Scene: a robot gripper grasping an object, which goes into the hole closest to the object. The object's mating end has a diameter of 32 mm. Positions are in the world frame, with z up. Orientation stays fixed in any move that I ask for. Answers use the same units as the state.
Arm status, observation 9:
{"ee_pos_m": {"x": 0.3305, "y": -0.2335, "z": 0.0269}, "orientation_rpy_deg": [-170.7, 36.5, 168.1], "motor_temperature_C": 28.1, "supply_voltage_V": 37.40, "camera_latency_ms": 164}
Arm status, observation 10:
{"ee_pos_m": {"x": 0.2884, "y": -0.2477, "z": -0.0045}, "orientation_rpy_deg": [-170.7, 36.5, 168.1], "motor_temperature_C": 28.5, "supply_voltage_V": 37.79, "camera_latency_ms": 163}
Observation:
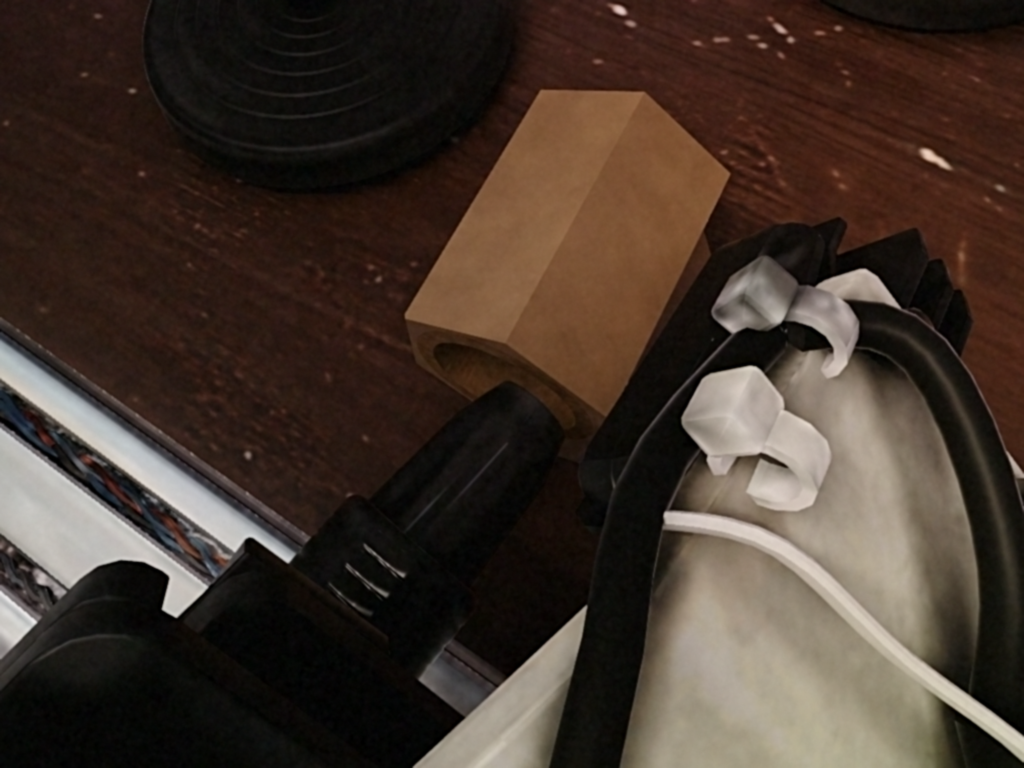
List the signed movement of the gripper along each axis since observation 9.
{"x": -0.0421, "y": -0.0142, "z": -0.0314}

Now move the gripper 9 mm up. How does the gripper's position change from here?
{"x": 0.0000, "y": 0.0000, "z": 0.0090}
